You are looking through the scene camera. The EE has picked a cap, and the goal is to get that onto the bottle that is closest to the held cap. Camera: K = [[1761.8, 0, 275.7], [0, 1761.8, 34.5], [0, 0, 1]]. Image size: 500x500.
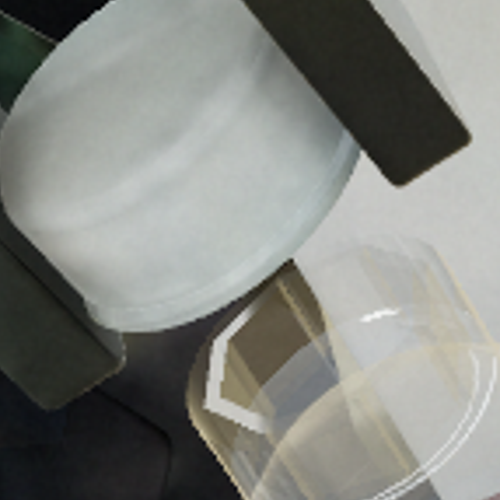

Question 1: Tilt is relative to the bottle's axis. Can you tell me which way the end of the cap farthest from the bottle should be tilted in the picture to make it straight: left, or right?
Right
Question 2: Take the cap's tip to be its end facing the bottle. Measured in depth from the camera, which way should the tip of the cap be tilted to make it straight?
Toward the camera
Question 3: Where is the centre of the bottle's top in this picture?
(316, 334)
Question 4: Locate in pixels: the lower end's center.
(215, 182)
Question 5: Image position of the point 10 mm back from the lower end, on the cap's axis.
(141, 101)
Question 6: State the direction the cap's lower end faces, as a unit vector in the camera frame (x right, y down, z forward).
[0.55, 0.67, 0.50]
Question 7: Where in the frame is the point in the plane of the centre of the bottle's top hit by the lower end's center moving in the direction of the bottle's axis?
(312, 337)
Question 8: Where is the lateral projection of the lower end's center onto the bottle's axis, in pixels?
(219, 179)
